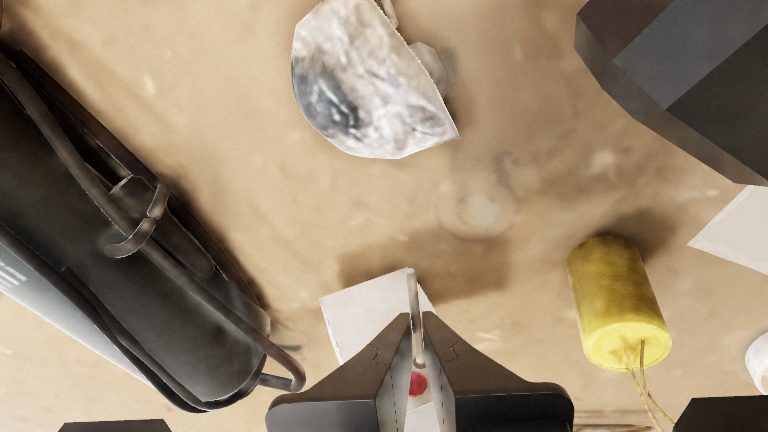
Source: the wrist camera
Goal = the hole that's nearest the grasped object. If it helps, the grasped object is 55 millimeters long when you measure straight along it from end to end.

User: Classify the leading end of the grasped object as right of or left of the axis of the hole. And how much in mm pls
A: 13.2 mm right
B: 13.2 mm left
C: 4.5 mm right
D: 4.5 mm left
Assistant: C
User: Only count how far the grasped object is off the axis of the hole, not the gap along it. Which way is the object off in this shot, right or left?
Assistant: It's off to the right.
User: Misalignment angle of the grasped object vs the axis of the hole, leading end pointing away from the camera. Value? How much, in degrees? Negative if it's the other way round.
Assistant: -0.5
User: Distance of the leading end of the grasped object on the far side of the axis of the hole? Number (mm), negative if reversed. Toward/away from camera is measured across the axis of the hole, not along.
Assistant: -1.6
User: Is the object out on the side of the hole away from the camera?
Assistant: No
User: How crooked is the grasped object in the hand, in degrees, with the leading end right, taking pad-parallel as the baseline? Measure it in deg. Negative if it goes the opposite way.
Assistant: 0.8
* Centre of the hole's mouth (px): (412, 383)
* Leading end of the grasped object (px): (420, 364)
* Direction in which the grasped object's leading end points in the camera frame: [0.11, 0.79, 0.60]
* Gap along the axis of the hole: 15.8 mm
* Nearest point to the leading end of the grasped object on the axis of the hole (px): (409, 362)
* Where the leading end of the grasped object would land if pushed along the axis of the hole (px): (423, 385)
